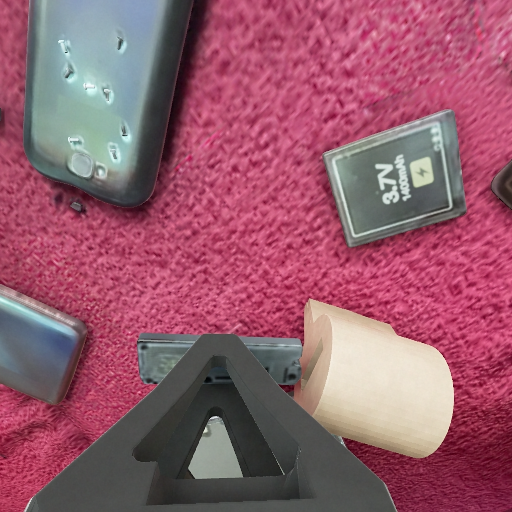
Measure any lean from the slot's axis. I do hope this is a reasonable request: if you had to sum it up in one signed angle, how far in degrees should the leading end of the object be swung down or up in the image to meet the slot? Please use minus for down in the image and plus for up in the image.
-15°
